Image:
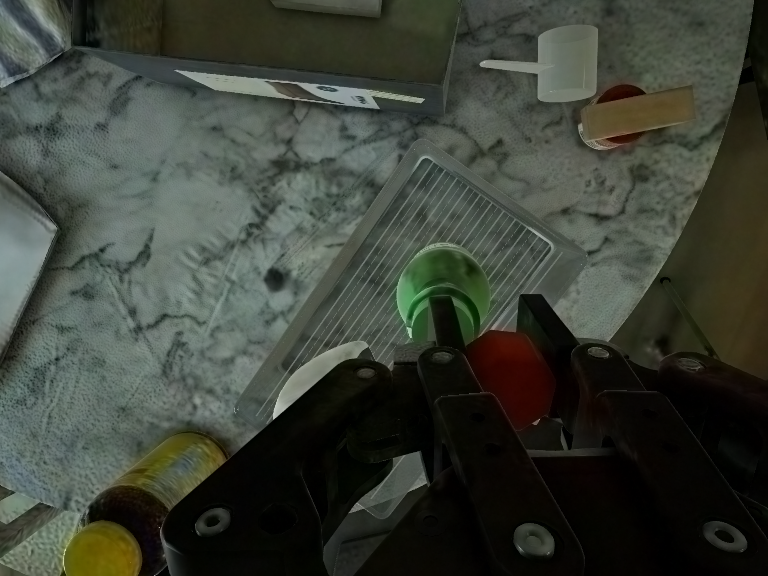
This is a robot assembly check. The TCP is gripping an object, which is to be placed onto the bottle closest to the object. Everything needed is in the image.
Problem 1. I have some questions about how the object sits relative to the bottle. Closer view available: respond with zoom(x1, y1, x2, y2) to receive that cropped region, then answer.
zoom(370, 260, 620, 510)
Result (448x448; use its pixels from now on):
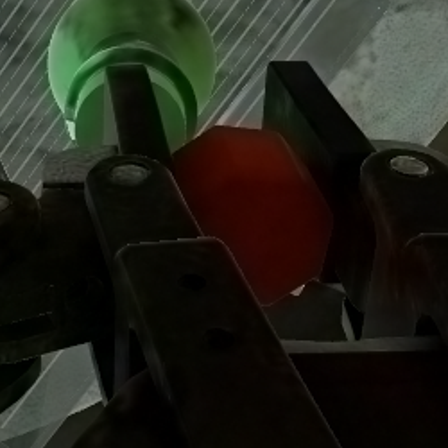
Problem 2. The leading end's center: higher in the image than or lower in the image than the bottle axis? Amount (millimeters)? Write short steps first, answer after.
Leading end at (232, 193), bottle at (129, 131)
Gap along the axis ≈ 37.3 mm
Pushed straight on, it lands at (212, 138)
Its miss has a component of 5.1 px toward the bottom of the picture
Scale that way ≈ 5.01 px/mm
Offset = 5.1 / 5.01 = 1.0 mm
Final answer: 1.0 mm lower
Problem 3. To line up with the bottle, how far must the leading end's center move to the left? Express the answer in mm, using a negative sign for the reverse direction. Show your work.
Leading end at (232, 193), bottle at (129, 131)
Gap along the axis ≈ 37.3 mm
Pushed straight on, it lands at (212, 138)
Its miss has a component of 83.0 px to the right
Scale that way ≈ 5.18 px/mm
Offset = 83.0 / 5.18 = 16.0 mm
Final answer: 16.0
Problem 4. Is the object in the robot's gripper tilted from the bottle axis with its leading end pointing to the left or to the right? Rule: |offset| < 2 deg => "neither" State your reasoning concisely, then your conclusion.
Leading end at (232, 193)
10 mm back along its center line: (247, 229)
If it were straight, that would be at (240, 212)
The difference has a component of 8.3 px to the right
At about 7.04 px/mm, that's 8.3 / 7.04 = 1.2 mm
Its tail end leans asin(1.2 / 10) = 7° that way, so its leading end points to the left
Final answer: left
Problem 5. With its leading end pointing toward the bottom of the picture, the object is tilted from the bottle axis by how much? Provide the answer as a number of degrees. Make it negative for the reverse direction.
-15
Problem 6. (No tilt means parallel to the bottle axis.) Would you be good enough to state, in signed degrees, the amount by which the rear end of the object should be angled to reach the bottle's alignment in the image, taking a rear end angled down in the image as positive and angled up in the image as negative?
-15°
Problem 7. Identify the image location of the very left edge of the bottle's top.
(73, 130)
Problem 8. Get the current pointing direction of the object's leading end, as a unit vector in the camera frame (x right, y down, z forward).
[-0.01, -0.39, 0.92]
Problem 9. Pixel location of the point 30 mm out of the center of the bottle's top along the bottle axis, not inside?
(129, 171)
